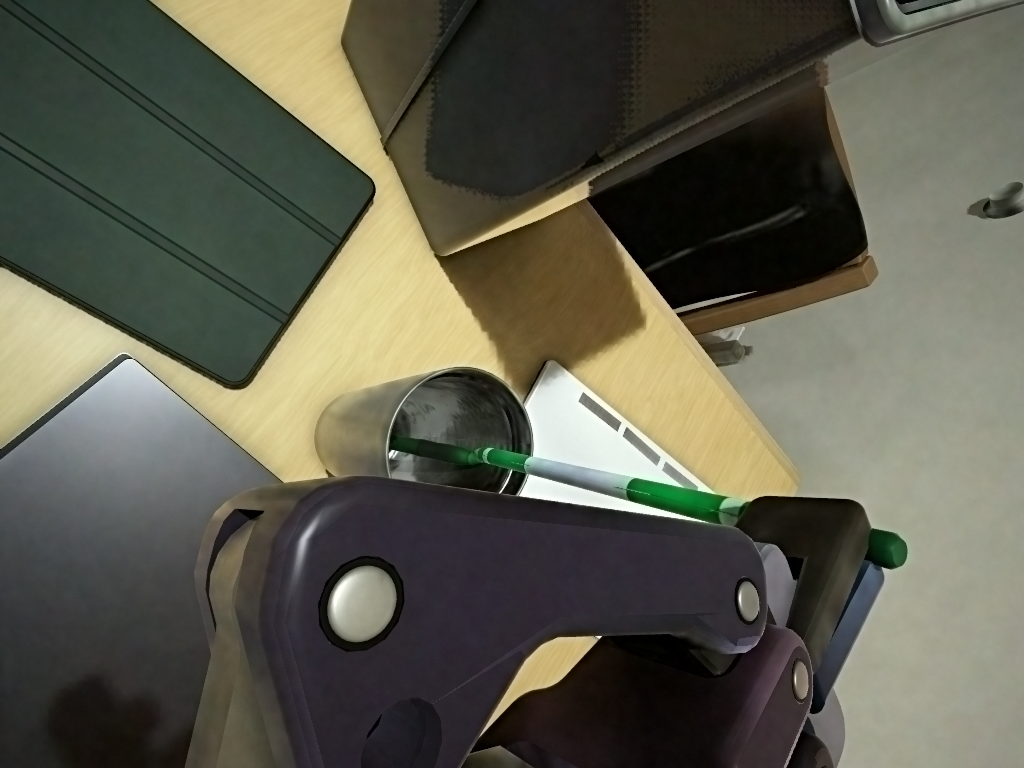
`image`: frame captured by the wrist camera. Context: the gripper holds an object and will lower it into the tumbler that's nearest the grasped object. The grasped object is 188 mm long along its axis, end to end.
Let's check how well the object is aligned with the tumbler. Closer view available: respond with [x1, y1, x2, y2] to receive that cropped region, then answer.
[310, 310, 570, 570]
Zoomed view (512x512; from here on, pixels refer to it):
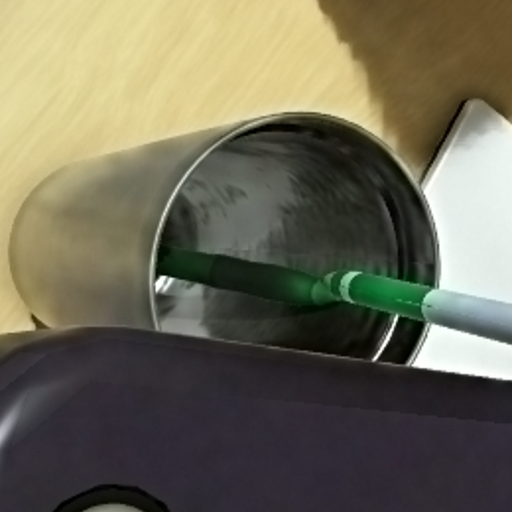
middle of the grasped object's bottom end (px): x=323, y=279
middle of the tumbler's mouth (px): x=306, y=272
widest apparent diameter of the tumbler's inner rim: 313 px
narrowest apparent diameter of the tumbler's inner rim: 276 px
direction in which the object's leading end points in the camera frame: [-0.47, 0.02, 0.88]
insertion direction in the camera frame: [-0.51, 0.04, 0.86]
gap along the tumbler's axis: 2 mm
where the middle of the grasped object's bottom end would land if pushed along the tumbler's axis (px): x=319, y=279
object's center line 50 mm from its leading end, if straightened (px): x=432, y=295
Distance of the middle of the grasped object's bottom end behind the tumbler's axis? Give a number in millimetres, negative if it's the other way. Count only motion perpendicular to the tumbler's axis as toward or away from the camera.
+4
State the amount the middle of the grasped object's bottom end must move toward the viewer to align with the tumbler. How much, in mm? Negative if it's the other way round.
+4
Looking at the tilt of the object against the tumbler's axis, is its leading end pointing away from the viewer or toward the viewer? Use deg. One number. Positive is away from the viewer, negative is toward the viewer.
+3
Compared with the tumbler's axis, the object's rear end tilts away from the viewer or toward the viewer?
toward
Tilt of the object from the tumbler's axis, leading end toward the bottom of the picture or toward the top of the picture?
up
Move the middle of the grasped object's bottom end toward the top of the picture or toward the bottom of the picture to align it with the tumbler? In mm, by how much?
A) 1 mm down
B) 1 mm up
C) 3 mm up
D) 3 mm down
B
